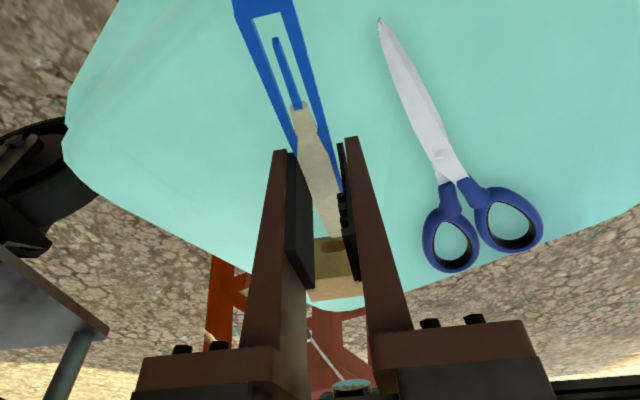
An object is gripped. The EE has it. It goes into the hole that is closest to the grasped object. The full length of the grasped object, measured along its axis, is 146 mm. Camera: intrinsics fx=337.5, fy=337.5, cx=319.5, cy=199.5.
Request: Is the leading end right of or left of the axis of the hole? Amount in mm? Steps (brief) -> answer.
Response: Leading end at (341, 233), hole at (333, 246)
Gap along the axis ≈ 2.6 mm
Pushed straight in, it lands at (341, 235)
Its miss has a component of 9.2 px right
Scale that way ≈ 1.97 px/mm
Offset = 9.2 / 1.97 = 4.7 mm
So: 4.7 mm right

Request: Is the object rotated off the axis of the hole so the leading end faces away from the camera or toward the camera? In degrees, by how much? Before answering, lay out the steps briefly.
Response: Leading end at (341, 233)
50 mm back along its center line: (325, 187)
If it were straight, that would be at (336, 176)
The difference has a component of 9.4 px toward the camera
At about 2.19 px/mm, that's 9.4 / 2.19 = 4.3 mm
Its tail end leans asin(4.3 / 50) = 5° that way, so its leading end points away from the camera
So: 5 degrees away

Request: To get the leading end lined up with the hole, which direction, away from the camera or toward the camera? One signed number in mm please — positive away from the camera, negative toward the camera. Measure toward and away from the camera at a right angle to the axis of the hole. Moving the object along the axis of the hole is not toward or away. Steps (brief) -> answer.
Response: Leading end at (341, 233), hole at (333, 246)
Gap along the axis ≈ 2.6 mm
Pushed straight in, it lands at (341, 235)
Its miss has a component of 9.8 px away from the camera
Scale that way ≈ 1.8 px/mm
Offset = 9.8 / 1.8 = 5.4 mm
So: -5.4
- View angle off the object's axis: 21 degrees
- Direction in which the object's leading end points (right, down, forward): [0.18, 0.43, 0.88]
